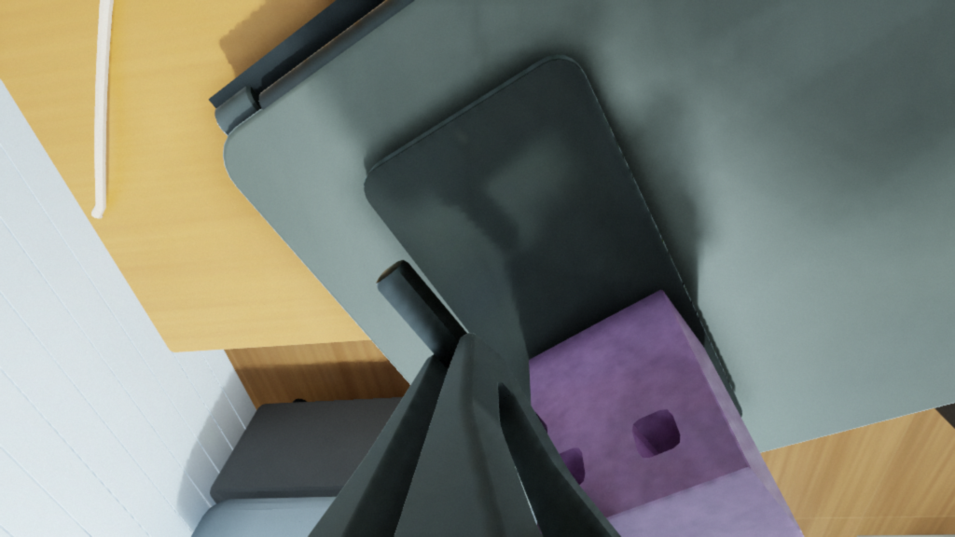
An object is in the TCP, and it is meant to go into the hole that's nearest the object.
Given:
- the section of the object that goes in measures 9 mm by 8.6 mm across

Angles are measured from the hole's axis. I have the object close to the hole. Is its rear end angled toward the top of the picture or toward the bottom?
Top
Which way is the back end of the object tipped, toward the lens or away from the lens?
Away from the lens
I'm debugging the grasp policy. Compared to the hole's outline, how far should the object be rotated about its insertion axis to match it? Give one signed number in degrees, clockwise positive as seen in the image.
4°
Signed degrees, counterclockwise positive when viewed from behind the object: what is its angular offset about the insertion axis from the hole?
+4
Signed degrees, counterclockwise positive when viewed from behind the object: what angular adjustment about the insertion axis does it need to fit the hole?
-4
